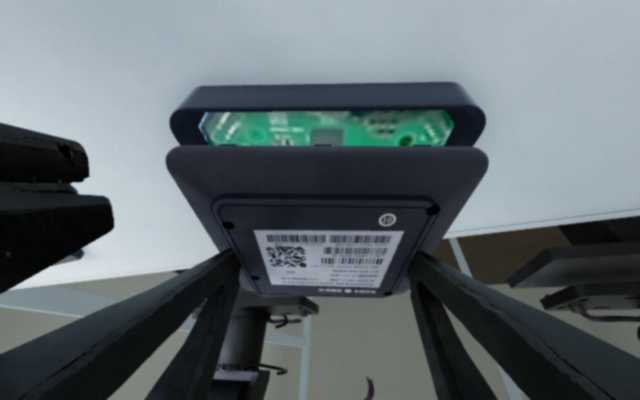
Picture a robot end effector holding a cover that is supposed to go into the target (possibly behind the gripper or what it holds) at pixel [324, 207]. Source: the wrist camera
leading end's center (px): [323, 240]
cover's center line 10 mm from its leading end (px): [323, 258]
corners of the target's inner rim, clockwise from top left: [160, 113], [494, 108], [399, 251], [253, 249]
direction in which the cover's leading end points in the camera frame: [0.03, -0.69, 0.72]
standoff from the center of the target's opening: 16.3 mm
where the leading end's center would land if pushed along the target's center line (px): [324, 213]
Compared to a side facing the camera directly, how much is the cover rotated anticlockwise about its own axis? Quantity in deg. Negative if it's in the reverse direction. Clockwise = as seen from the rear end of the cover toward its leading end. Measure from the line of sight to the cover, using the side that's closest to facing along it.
1
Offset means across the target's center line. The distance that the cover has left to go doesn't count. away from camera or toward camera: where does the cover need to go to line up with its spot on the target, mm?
toward camera, 5.2 mm
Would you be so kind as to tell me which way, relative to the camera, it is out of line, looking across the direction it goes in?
Away from the camera
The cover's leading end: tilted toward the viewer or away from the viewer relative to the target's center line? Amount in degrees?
9° away
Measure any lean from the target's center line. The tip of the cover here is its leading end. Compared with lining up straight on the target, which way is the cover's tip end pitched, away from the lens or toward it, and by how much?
Away from the lens, 9°
